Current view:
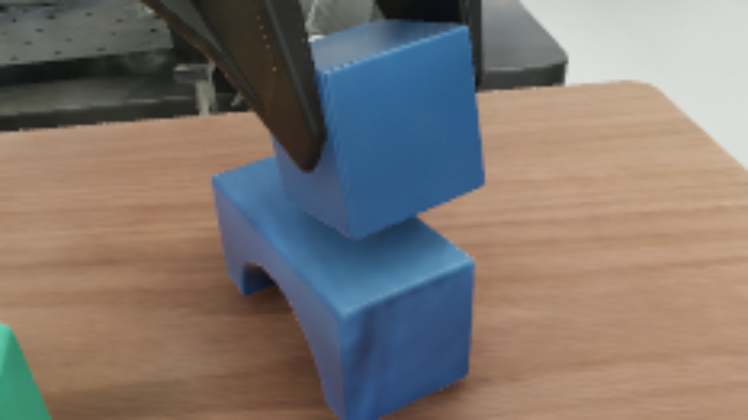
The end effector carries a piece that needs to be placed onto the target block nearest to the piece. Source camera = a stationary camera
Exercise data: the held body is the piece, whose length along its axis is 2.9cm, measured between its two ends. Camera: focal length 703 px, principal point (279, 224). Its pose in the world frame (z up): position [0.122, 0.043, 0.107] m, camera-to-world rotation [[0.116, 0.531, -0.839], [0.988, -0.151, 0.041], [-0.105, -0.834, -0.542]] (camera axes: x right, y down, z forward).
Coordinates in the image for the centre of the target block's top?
(326, 210)
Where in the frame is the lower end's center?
(380, 193)
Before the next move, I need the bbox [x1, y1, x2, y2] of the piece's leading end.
[283, 154, 490, 243]
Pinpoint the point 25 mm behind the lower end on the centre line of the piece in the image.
(358, 66)
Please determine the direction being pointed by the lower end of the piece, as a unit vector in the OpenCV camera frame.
[0.22, 0.89, 0.40]
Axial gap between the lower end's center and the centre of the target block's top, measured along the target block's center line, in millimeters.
6.4 mm
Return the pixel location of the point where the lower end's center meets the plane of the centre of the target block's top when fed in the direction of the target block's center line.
(381, 221)
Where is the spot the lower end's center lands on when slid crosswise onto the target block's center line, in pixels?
(323, 183)
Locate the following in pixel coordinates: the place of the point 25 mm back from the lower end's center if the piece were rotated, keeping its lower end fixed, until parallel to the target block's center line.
(377, 69)
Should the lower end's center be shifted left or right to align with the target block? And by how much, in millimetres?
Left, 11.0 mm
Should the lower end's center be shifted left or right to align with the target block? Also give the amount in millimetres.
Left, 11.0 mm
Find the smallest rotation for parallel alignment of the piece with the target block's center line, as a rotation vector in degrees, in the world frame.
[-5, 10, 0]
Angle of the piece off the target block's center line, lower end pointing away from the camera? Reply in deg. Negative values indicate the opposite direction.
-8.5
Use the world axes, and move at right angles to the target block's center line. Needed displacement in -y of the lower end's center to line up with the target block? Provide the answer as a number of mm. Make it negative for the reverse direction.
9.9
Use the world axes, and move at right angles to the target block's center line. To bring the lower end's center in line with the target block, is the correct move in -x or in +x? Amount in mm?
-x, 7.0 mm
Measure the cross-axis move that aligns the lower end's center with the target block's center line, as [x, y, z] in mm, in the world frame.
[-7.0, -9.9, 0.0]
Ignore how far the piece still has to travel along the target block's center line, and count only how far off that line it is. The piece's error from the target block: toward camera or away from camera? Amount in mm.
Toward camera, 5.1 mm.
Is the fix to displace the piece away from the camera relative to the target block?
Yes
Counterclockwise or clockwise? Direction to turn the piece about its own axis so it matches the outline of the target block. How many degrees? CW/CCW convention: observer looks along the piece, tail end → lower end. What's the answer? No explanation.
Clockwise, 0.2°
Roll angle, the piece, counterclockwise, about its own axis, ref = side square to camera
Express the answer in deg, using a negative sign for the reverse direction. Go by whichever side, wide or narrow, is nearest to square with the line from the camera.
29.1
